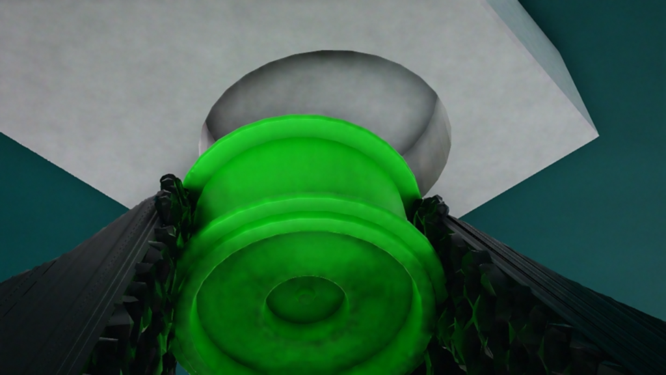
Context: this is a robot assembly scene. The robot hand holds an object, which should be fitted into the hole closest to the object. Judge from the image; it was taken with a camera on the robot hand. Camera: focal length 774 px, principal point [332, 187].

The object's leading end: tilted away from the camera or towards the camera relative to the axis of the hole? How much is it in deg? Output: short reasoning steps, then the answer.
Leading end at [299, 216]
20 mm back along its center line: [306, 314]
If it were straight, that would be at [307, 337]
The difference has a component of 19.9 px towards the camera
At about 4.7 px/mm, that's 19.9 / 4.7 = 4.2 mm
Its rear end leans asin(4.2 / 20) = 12° that way, so its leading end points away from the camera
Final answer: away, 12 deg
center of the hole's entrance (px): [326, 154]
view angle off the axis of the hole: 43 deg
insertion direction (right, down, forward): [-0.08, -0.71, 0.70]
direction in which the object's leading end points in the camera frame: [-0.08, -0.55, 0.83]
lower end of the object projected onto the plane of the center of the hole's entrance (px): [295, 156]
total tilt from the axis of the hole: 12 deg
